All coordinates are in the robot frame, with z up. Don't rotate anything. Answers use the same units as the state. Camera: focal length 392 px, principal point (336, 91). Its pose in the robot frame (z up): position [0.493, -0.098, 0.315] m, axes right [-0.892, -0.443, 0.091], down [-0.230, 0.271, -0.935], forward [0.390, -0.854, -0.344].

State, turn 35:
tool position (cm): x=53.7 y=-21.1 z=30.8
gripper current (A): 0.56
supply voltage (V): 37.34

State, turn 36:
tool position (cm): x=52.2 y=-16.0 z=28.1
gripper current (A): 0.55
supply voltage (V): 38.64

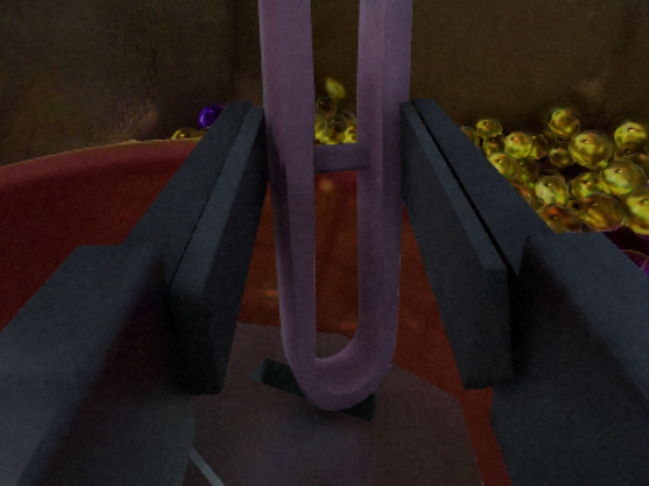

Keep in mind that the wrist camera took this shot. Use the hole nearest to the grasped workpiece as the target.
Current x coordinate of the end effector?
52.2 cm
